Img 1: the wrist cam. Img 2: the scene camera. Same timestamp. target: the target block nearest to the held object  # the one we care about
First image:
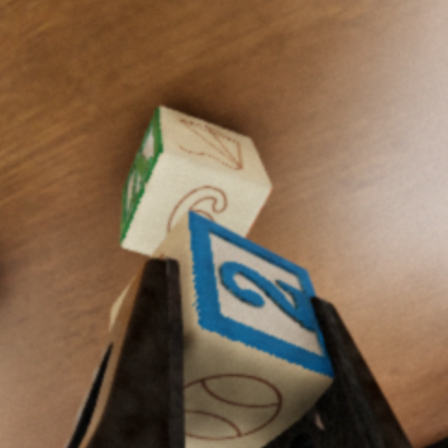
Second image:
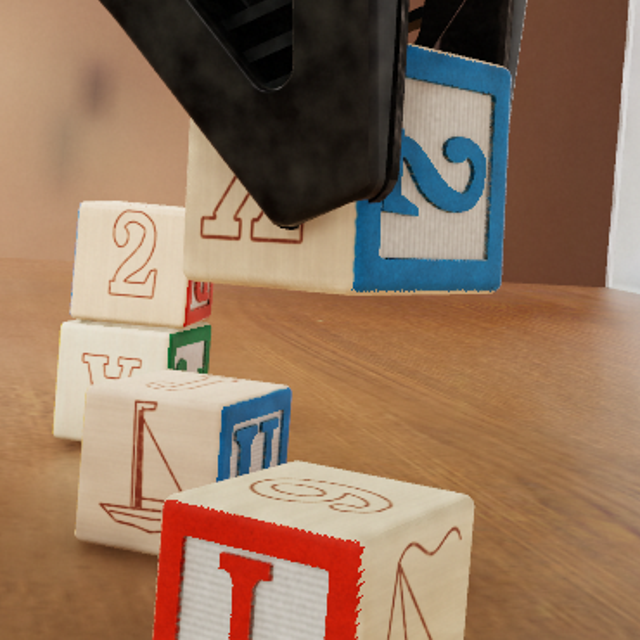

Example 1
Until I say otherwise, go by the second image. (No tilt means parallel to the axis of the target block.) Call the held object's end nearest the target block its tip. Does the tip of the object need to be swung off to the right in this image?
No.

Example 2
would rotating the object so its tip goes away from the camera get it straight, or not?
yes

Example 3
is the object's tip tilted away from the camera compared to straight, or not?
no
